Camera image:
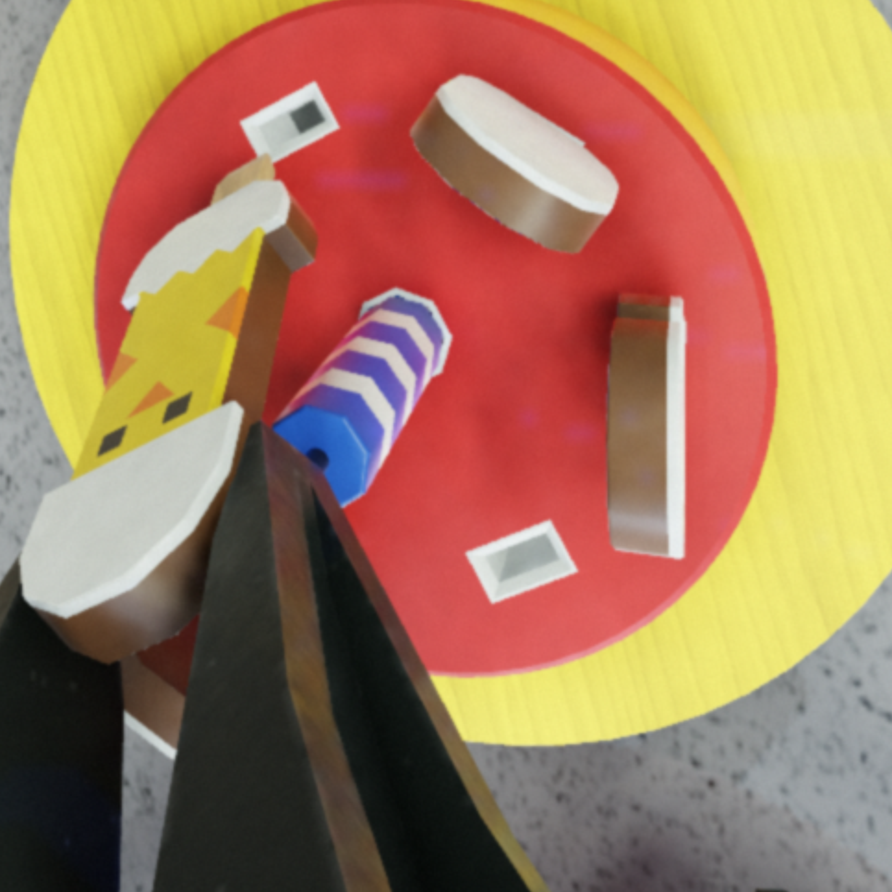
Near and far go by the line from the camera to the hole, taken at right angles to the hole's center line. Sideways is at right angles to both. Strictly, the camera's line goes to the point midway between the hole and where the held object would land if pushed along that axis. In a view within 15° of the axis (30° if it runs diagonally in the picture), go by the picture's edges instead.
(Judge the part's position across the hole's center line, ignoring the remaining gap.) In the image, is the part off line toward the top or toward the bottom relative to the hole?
Toward the bottom
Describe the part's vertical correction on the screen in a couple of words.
Move it up
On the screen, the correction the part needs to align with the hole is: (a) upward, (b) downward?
(a) upward
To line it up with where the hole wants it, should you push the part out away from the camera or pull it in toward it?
Pull in
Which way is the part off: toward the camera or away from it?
Away from the camera, 5.3 mm.
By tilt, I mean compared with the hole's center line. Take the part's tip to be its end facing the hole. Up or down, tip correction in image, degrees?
Down 22°
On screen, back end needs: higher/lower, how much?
Higher, 22°
